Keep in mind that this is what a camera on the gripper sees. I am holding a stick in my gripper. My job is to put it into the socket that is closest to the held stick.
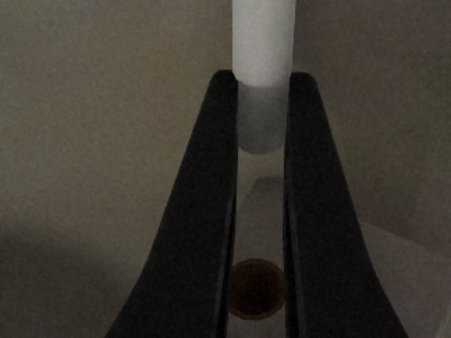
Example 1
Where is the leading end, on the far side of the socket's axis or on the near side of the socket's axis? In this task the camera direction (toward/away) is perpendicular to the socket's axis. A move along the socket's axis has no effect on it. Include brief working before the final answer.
Leading end at [260, 136], socket at [254, 288]
Gap along the axis ≈ 38.5 mm
Pushed straight in, it lands at [258, 271]
Its miss has a component of 16.8 px to the far side
Scale that way ≈ 5.19 px/mm
Offset = 16.8 / 5.19 = 3.2 mm
Final answer: far side
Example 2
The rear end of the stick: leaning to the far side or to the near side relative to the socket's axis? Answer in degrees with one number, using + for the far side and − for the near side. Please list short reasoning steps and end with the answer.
If it were straight, the stick would be seen about 38° from end-on
It's seen about 38° from end-on
Its rear end leans 38 - 38 = 0°
Final answer: 0
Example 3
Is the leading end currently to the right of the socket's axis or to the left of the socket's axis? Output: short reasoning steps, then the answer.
Leading end at [260, 136], socket at [254, 288]
Gap along the axis ≈ 38.5 mm
Pushed straight in, it lands at [258, 271]
Its miss has a component of 4.1 px right
Scale that way ≈ 5.72 px/mm
Offset = 4.1 / 5.72 = 0.7 mm
Final answer: right
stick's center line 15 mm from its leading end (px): [262, 66]
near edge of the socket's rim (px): [254, 315]
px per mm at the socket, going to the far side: 5.3
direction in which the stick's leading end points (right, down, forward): [-0.08, 0.72, 0.69]
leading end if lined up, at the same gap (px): [255, 153]
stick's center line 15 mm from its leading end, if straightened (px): [261, 66]
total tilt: 1°
